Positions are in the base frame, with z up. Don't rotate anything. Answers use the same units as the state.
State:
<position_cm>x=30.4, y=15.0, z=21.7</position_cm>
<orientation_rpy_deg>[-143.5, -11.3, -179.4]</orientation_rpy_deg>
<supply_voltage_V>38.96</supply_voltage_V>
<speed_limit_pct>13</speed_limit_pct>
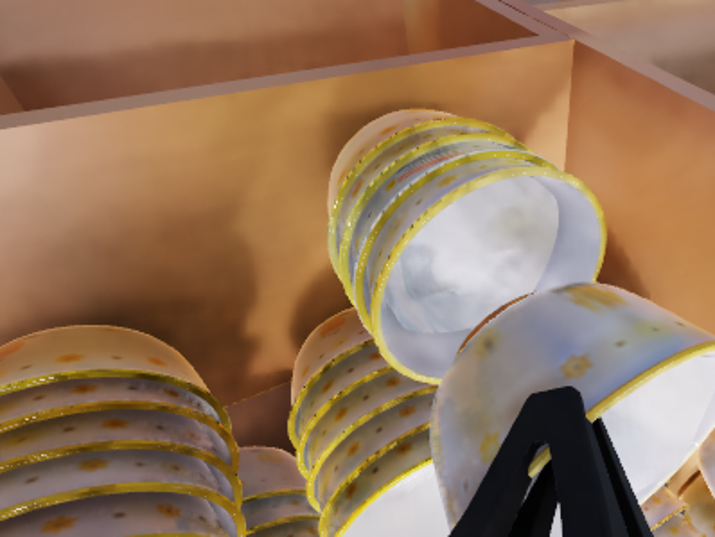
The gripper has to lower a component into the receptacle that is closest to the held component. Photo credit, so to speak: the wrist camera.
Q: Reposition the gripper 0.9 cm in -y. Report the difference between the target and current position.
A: x=0.0, y=-0.9, z=0.0
